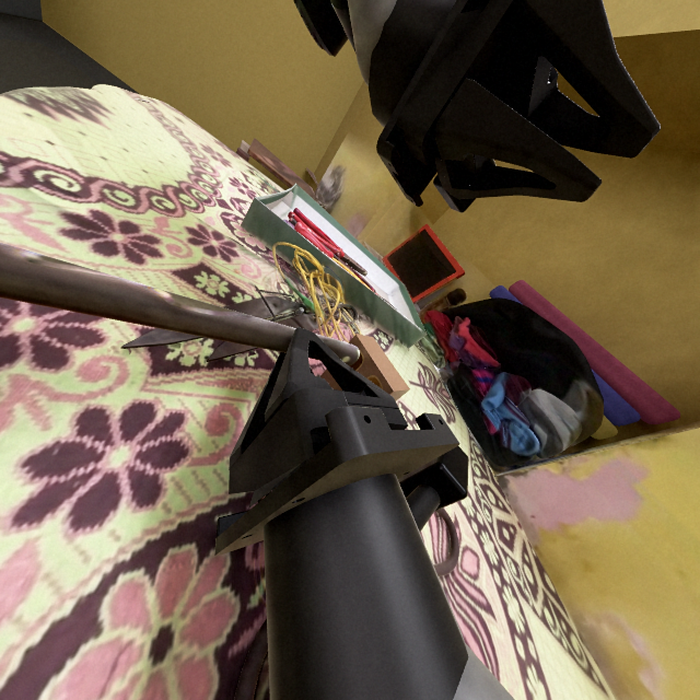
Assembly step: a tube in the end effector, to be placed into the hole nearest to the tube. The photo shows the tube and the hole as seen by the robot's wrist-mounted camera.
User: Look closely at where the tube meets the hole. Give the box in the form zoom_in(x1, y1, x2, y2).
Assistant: zoom_in(300, 290, 410, 400)
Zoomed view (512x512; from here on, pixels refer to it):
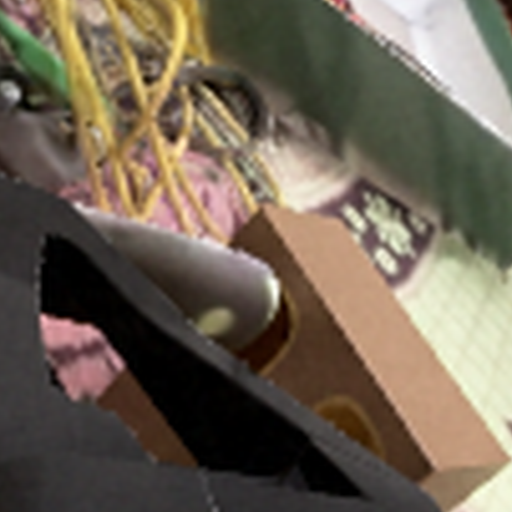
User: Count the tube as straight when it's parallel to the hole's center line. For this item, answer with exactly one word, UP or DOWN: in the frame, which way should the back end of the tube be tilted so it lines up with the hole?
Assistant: DOWN
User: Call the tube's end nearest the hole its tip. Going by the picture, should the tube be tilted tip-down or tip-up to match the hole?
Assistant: tip-up
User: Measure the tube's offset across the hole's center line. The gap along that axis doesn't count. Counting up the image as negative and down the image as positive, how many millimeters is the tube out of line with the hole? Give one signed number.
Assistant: -4.1 mm
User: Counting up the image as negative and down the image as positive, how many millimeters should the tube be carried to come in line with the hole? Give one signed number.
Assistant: +4.1 mm
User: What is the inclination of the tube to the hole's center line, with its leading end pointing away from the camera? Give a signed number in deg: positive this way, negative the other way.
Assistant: -3
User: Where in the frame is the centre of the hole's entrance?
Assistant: [251, 327]
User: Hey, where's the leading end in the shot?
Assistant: [247, 306]
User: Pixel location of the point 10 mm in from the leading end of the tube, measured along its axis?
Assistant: [211, 297]
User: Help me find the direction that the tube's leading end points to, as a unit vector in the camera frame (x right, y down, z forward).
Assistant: [0.71, 0.19, 0.68]
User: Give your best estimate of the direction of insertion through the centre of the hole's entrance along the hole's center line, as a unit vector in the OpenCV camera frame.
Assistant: [0.68, 0.09, 0.73]
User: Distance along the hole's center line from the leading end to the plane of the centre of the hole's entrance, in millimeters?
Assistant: 2.1 mm
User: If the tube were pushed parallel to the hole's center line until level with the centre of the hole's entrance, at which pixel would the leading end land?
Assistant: [254, 307]
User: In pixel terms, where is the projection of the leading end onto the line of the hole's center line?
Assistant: [244, 326]
